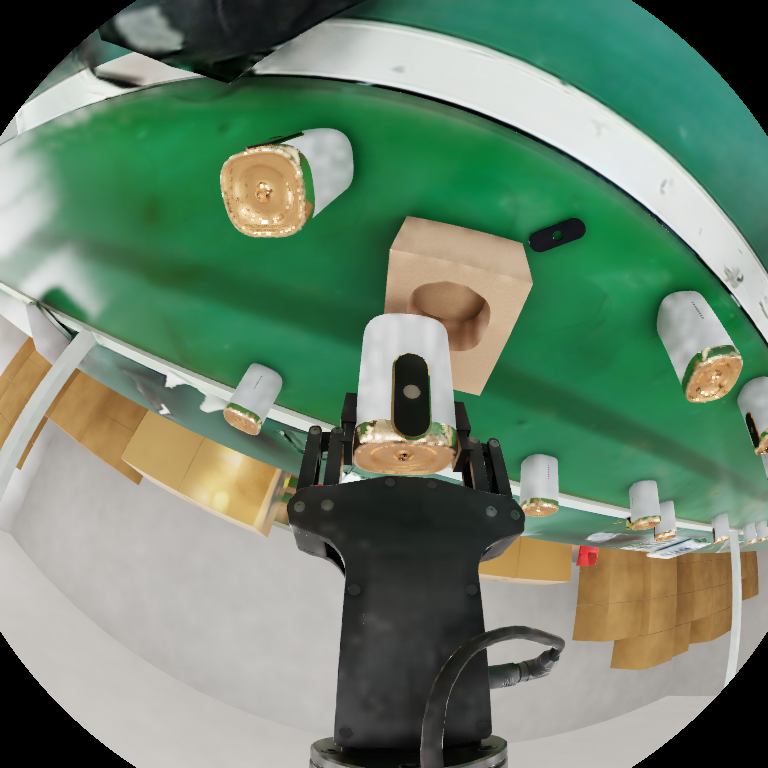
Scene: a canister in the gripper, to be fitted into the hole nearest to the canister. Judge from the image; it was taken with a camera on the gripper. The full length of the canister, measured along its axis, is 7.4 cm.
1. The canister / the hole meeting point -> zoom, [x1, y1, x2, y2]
[260, 210, 550, 500]
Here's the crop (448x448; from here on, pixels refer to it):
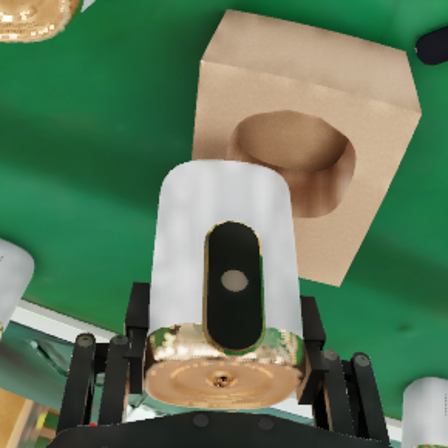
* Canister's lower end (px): [222, 202]
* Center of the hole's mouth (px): [288, 169]
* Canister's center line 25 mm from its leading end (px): [222, 256]
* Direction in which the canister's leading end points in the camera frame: [0.04, -0.84, 0.54]
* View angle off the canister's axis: 50 degrees
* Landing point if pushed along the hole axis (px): [231, 171]
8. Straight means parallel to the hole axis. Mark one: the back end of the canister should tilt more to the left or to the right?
left
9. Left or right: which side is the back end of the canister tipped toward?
Right
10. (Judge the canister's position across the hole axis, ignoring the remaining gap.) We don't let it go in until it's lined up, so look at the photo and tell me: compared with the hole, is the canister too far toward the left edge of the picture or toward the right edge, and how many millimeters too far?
Toward the left edge, 23 mm
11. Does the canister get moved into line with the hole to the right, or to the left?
right
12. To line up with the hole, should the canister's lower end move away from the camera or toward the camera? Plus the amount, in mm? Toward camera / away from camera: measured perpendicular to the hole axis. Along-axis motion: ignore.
8 mm toward
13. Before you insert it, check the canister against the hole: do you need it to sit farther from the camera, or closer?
Closer
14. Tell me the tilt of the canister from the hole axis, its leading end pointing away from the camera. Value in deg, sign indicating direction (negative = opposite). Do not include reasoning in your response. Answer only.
-5
